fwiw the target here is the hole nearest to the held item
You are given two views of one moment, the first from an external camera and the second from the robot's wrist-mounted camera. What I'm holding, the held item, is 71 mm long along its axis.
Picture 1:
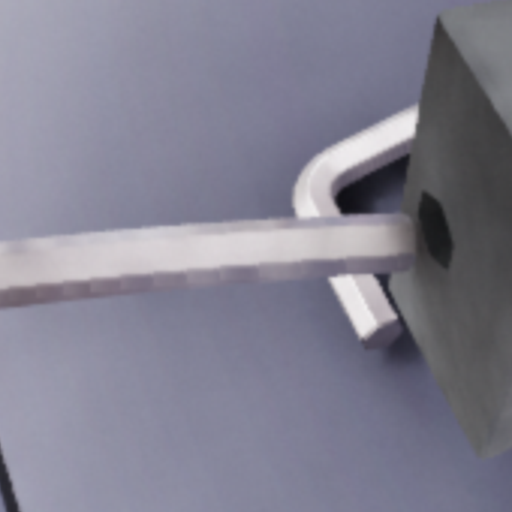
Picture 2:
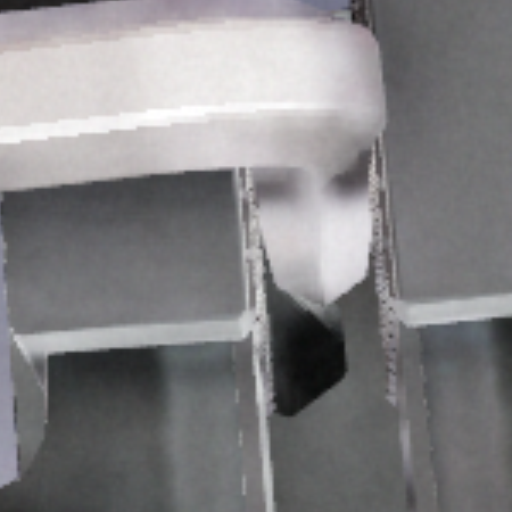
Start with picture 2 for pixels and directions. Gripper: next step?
Swing the held item's rear end 11.4 degrees to the left and 7.5 degrees toward the top of the picture, pivoting on its leading end. Shift the held item 0.20 cm to the left and 0.47 cm toward the bottom of the picture. Then slide it straight in.
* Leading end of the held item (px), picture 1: [409, 242]
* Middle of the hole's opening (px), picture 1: [435, 230]
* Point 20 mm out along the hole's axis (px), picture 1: [212, 303]
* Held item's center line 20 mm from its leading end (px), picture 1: [189, 256]
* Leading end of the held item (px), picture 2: [317, 254]
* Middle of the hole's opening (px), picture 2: [282, 349]
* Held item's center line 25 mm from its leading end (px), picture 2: [315, 208]
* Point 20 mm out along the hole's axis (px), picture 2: [188, 270]
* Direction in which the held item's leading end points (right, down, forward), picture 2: [0.01, 0.19, 0.98]
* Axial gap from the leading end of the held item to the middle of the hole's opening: 0.08 cm
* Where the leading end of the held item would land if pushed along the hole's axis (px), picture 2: [321, 258]
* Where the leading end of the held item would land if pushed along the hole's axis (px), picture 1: [417, 239]

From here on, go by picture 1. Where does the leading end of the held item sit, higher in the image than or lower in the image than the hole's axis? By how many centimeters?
0.04 cm lower

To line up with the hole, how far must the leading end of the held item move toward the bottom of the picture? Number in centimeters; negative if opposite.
-0.04
